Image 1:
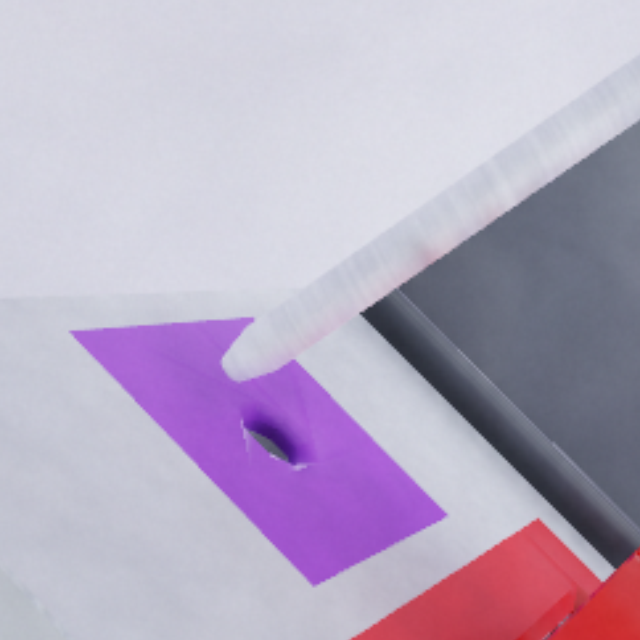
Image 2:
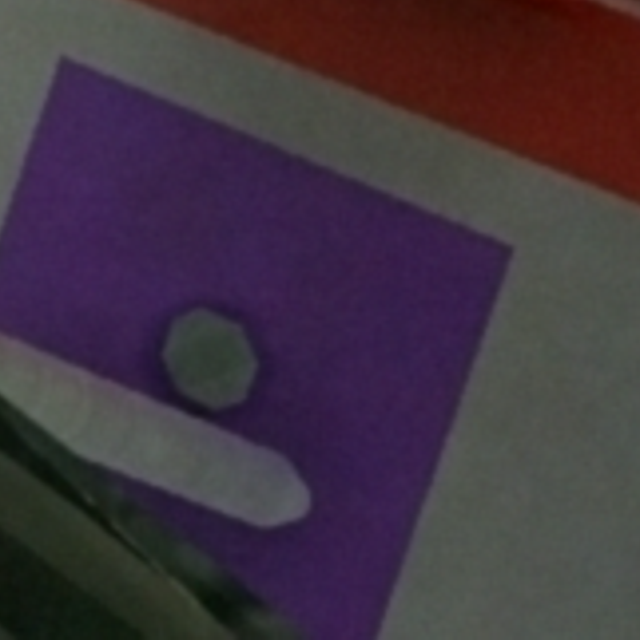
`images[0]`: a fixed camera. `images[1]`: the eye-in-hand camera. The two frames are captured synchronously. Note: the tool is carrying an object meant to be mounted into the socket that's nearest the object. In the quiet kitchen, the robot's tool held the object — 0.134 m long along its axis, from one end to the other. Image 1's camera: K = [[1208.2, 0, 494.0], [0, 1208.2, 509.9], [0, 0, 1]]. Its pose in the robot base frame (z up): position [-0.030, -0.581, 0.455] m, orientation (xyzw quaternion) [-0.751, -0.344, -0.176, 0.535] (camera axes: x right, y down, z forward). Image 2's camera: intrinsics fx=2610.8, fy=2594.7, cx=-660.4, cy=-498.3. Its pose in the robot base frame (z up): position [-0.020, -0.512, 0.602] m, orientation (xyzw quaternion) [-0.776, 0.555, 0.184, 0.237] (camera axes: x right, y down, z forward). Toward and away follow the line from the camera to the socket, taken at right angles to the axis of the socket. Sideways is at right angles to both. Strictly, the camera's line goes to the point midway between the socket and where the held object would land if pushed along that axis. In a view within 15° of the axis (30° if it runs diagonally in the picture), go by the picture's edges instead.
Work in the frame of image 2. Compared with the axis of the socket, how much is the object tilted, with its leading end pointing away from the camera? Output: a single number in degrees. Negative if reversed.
-3

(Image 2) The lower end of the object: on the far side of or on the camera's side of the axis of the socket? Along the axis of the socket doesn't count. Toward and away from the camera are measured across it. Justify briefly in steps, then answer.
Image 2: leading end at [292, 499], socket at [200, 362]
Image 1: leading end at [228, 372], socket at [278, 433]
Let g be the gap along the axis, d the offset away from image 2's camera, and s the offset downward in image 2
s ≈ 10.6 mm
In image 2 it looks -1.7 mm out along the axis: 0.29 g + 0.95 d - 0.08 s = -1.7
In image 1 it looks 1.6 mm out along the axis: 0.9 g + 0.36 d - 0.23 s = 1.6
Solving: g = 5.5 mm, d = -2.6 mm
Final answer: camera's side

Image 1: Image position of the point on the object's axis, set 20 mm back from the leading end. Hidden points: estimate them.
[397, 255]

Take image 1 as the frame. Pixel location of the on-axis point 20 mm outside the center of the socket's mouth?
[392, 292]

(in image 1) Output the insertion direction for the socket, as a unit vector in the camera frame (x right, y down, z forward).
[-0.63, 0.68, 0.36]

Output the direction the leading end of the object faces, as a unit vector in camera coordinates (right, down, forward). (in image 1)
[-0.83, 0.56, 0.07]

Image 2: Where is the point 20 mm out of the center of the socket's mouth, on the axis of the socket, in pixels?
[117, 394]

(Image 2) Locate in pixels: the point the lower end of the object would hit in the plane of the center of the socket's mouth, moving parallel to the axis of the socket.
[312, 488]

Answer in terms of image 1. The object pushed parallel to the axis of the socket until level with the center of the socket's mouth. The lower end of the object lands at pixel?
[197, 412]

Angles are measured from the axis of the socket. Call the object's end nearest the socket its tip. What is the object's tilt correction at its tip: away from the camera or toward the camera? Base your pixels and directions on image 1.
The tip needs 14° away from the camera.
